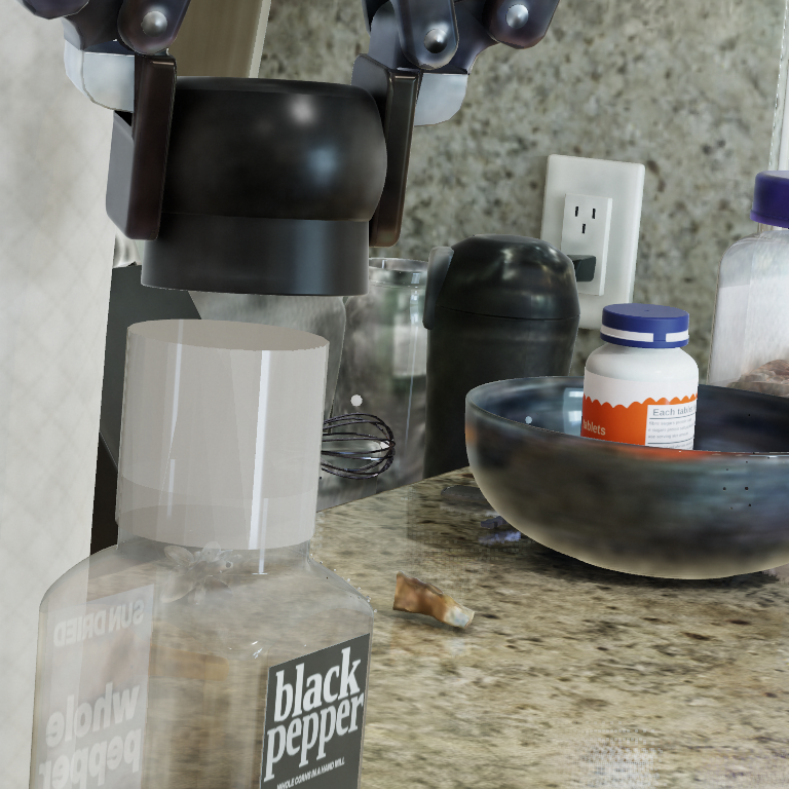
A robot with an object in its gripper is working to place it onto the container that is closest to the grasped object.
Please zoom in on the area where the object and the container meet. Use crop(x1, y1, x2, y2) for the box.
crop(20, 0, 480, 460)
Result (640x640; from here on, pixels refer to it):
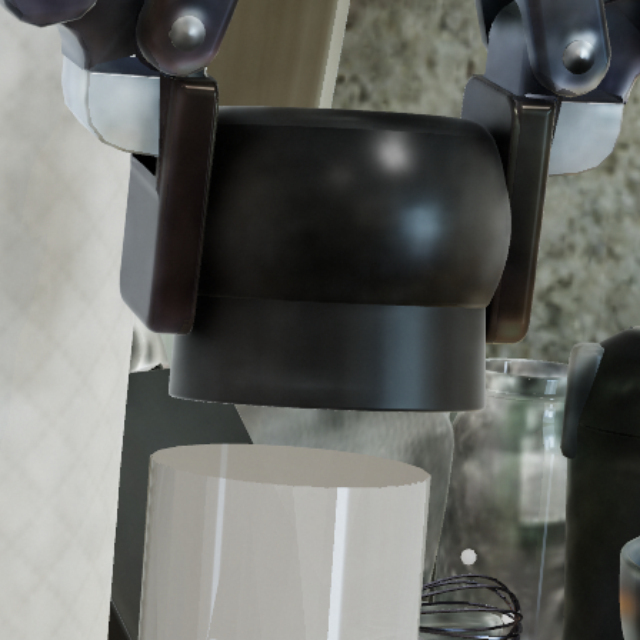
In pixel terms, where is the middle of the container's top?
[291, 465]
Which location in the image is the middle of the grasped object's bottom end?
[327, 402]
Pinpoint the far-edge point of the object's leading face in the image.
[327, 395]
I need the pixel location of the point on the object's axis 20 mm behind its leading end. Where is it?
[332, 269]
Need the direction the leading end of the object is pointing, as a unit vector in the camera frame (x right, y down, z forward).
[-0.05, 1.00, 0.09]
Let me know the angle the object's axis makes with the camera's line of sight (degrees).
87
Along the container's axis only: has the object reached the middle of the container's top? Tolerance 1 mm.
no
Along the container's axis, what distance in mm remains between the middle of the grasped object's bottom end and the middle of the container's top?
9 mm
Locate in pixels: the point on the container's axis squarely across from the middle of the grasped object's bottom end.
[295, 403]
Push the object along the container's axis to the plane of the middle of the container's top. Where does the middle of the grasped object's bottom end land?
[323, 463]
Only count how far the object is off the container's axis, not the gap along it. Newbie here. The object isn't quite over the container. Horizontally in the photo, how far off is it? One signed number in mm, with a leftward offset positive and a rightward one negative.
-5 mm
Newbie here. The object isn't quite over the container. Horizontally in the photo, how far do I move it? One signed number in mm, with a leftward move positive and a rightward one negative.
+5 mm
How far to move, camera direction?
4 mm toward the camera.
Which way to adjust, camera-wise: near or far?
Near.
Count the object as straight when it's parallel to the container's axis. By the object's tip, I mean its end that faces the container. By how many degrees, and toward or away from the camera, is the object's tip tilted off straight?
4 degrees, toward the camera.
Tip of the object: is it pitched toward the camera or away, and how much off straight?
Toward, 4°
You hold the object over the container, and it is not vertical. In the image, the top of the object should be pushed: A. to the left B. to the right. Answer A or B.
B
